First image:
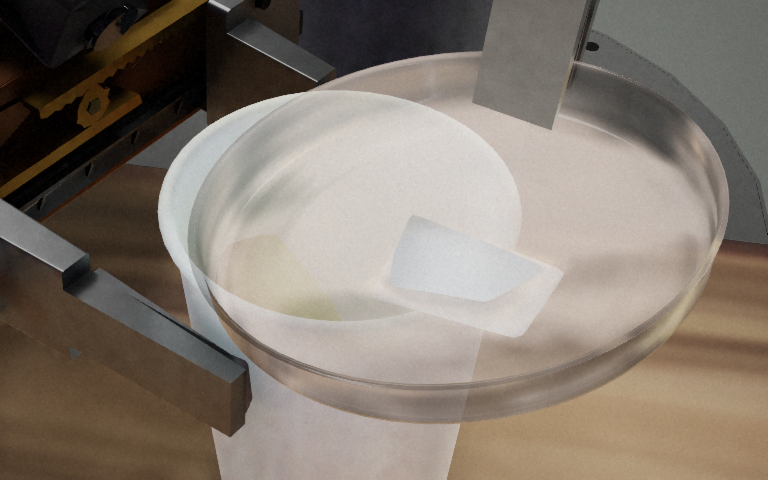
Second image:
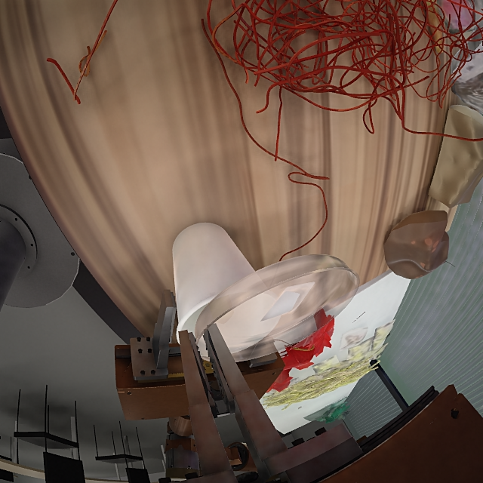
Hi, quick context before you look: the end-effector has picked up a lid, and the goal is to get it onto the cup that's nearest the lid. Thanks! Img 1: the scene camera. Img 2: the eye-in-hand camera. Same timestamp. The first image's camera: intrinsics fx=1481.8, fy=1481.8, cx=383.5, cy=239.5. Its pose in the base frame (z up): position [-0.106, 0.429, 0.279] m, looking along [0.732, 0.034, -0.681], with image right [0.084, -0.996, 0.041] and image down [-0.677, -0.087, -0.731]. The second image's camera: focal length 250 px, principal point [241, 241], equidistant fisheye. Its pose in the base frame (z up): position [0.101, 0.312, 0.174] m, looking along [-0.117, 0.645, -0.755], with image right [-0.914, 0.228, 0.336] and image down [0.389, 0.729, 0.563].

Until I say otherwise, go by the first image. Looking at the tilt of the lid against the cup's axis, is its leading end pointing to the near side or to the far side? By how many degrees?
3° to the near side
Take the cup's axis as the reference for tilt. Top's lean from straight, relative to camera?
3° away from the camera.
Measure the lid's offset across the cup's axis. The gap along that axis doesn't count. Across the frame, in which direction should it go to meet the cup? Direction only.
left
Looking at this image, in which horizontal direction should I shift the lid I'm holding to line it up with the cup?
To the left.
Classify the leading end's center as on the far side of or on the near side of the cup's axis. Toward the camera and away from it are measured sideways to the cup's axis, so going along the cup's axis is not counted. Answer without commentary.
Near side
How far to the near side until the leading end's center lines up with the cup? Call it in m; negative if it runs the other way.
-0.0270
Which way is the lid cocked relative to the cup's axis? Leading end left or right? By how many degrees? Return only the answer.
9° right
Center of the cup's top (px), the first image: [341, 197]
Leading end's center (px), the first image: [458, 246]
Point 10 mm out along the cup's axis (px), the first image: [342, 158]
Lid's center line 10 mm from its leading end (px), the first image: [453, 201]
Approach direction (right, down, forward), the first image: [-0.04, 0.73, 0.68]
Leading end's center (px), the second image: [274, 308]
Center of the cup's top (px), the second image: [232, 328]
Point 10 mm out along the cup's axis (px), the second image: [237, 341]
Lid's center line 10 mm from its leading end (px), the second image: [282, 324]
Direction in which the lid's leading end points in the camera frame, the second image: [-0.32, -0.69, 0.65]
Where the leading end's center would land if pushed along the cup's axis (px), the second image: [264, 290]
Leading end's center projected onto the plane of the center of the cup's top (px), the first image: [452, 303]
